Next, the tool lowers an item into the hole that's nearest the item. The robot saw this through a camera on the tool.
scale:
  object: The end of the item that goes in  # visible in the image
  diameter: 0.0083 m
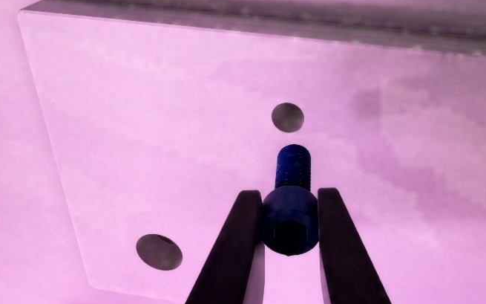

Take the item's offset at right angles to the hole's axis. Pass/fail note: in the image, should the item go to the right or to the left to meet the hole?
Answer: To the left

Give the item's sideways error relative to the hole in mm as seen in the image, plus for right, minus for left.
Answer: +5 mm

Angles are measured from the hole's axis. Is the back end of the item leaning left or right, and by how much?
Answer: Right, 7.4°

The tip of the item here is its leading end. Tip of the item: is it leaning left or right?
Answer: Left.
